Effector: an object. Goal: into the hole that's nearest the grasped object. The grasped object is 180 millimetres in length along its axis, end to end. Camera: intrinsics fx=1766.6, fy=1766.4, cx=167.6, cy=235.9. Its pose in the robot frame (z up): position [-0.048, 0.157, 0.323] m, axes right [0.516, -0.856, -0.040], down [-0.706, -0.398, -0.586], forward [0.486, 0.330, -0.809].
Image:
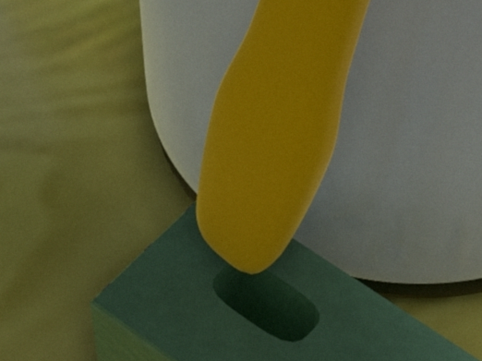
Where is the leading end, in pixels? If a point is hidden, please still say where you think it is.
(231, 252)

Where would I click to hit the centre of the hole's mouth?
(265, 300)

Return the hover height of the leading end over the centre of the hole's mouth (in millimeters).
7.3 mm

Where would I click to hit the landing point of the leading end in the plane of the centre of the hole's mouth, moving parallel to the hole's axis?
(232, 274)

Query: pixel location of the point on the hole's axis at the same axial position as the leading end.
(265, 278)

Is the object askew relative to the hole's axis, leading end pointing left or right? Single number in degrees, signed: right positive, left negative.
-9

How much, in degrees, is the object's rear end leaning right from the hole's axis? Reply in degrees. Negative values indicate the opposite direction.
9

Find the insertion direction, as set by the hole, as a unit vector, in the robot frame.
[0.00, 0.00, -1.00]

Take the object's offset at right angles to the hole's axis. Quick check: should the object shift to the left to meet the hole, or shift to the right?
It should shift to the right.

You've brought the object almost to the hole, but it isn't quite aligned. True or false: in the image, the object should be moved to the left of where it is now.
False

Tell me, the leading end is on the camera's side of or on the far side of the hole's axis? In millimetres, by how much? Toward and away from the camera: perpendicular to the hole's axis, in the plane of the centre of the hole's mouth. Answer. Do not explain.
Far side, 6.2 mm

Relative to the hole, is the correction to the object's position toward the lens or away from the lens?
Toward the lens

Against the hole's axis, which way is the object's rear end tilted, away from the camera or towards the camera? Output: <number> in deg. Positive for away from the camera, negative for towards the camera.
-7

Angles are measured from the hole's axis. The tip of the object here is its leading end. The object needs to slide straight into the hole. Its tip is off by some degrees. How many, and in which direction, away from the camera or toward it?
7 degrees, away from the camera.

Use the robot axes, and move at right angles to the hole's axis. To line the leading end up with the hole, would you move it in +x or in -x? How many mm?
-x, 2.2 mm

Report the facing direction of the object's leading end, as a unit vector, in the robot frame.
[0.03, 0.20, -0.98]
